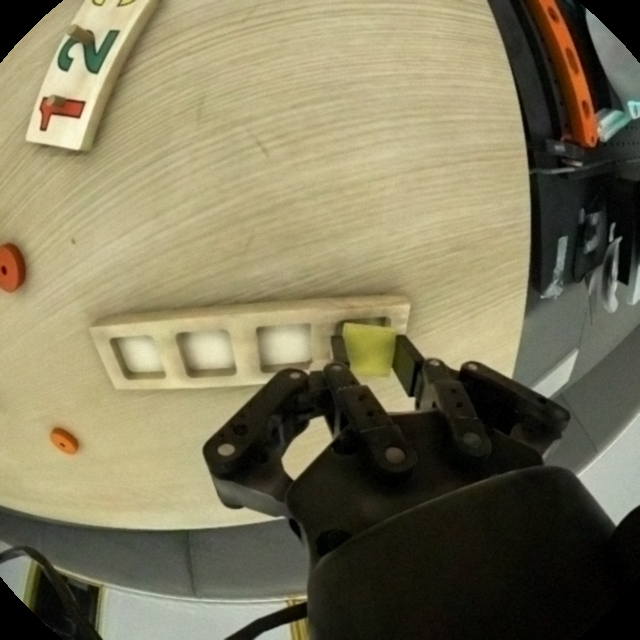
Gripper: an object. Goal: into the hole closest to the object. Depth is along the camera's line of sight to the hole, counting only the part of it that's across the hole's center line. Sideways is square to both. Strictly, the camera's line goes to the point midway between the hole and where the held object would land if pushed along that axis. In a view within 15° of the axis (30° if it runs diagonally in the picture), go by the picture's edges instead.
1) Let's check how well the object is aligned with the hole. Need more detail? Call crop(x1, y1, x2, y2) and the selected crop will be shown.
crop(310, 270, 430, 390)
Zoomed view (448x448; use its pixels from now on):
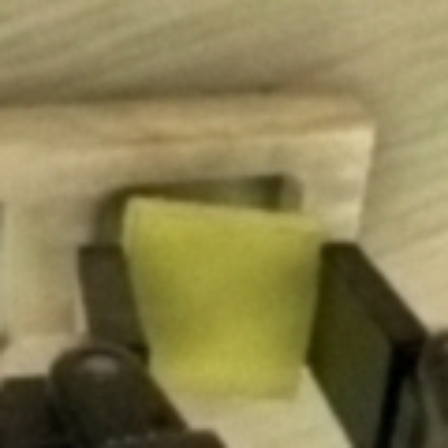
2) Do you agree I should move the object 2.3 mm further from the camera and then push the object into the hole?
Not yet. Tilt the object's rear end 17 degrees further from the camera, pivoting on its leading end. Twist it 8 degrees anticlockwise, as seen from its rear end. Then make that move, and slide it straight in.
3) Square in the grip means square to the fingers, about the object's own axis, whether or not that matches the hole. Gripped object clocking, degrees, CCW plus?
-7°
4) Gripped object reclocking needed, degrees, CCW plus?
+7°
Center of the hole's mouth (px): [200, 270]
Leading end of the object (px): [207, 290]
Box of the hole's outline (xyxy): [97, 171, 307, 362]
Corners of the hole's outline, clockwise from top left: [104, 187], [307, 171], [280, 340], [97, 362]
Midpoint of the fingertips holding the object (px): [212, 295]
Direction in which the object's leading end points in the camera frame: [-0.05, -0.22, 0.97]
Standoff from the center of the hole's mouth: 8.6 mm
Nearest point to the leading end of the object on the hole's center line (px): [214, 298]
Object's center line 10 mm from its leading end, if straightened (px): [225, 325]
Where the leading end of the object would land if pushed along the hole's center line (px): [192, 262]
